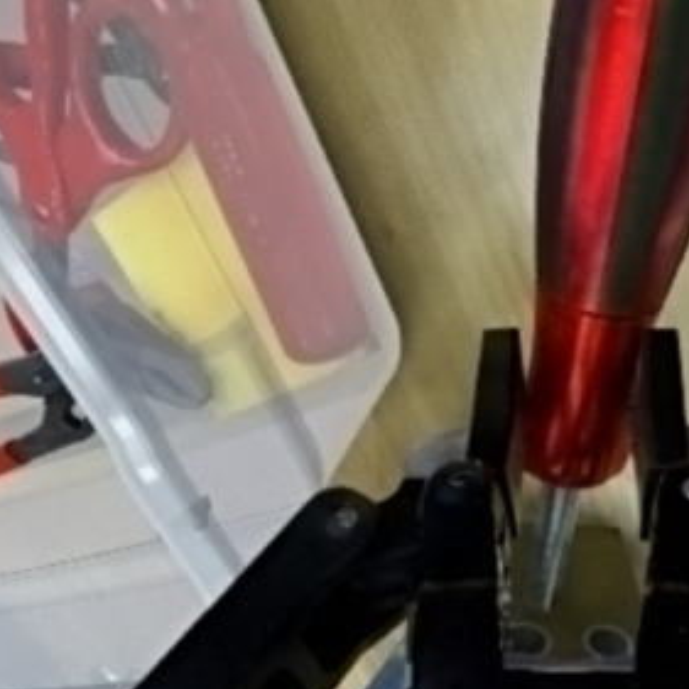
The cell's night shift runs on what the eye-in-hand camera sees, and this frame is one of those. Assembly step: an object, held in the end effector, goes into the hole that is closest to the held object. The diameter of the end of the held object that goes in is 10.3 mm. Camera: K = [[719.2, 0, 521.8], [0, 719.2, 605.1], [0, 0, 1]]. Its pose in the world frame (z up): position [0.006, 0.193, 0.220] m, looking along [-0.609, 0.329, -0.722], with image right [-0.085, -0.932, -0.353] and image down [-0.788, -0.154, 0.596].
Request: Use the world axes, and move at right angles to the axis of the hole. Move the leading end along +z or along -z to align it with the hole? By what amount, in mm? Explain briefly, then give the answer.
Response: Move right ≈ -1.6 mm, along [-0.23, -0.95, -0.21]
Move to the far side ≈ -6.5 mm, along [0.05, 0.21, -0.98]
z: -1.6 × -0.21 + -6.5 × -0.98 = 6.7 mm
Answer: +z, 6.7 mm

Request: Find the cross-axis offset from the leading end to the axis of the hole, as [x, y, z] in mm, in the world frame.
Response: [0.0, 0.1, 6.7]

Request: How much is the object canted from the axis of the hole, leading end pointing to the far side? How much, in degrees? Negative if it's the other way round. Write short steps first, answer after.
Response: Leading end at (539, 600)
50 mm back along its center line: (566, 459)
If it were straight, that would be at (570, 451)
The difference has a component of 7.9 px to the near side
At about 2.07 px/mm, that's 7.9 / 2.07 = 3.8 mm
Its rear end leans asin(3.8 / 50) = 4° that way, so its leading end points to the far side
Answer: 4

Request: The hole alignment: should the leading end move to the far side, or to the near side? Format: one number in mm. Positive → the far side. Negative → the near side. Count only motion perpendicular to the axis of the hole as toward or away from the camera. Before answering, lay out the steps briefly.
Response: Leading end at (539, 600), hole at (526, 640)
Gap along the axis ≈ 10.8 mm
Pushed straight in, it lands at (534, 626)
Its miss has a component of 15.1 px to the far side
Scale that way ≈ 2.31 px/mm
Offset = 15.1 / 2.31 = 6.5 mm
Answer: -6.5

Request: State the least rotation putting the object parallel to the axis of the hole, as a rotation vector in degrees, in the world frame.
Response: [1, 4, 0]

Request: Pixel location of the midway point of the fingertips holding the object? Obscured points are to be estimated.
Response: (581, 364)

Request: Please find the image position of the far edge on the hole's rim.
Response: (529, 626)

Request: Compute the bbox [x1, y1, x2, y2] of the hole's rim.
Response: [506, 625, 546, 655]

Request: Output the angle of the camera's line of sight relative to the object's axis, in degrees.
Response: 44 degrees

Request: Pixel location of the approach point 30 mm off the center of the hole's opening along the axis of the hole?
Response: (541, 562)

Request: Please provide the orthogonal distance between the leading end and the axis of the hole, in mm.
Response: 6.7 mm
